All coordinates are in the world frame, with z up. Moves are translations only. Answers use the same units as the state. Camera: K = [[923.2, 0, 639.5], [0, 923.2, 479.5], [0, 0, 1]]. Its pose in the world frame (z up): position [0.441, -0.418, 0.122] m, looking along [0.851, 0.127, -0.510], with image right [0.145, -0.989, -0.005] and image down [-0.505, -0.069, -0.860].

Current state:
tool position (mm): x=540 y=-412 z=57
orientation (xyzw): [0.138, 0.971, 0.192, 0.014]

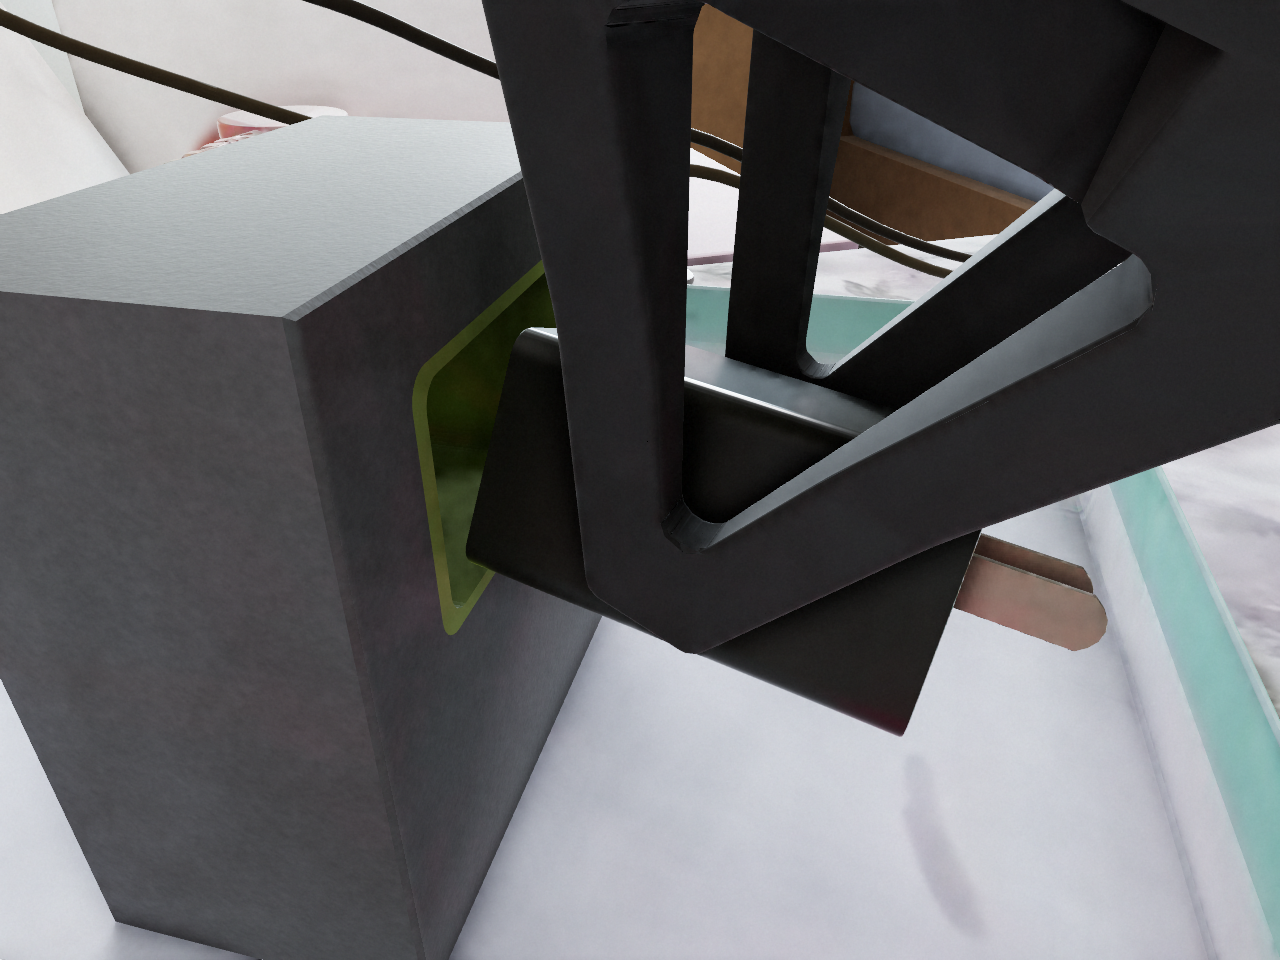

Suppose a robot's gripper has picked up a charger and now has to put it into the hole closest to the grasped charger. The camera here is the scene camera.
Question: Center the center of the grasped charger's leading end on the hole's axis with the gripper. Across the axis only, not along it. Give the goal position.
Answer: x=540 y=-412 z=57
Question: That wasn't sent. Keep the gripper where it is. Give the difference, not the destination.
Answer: x=0 y=0 z=0
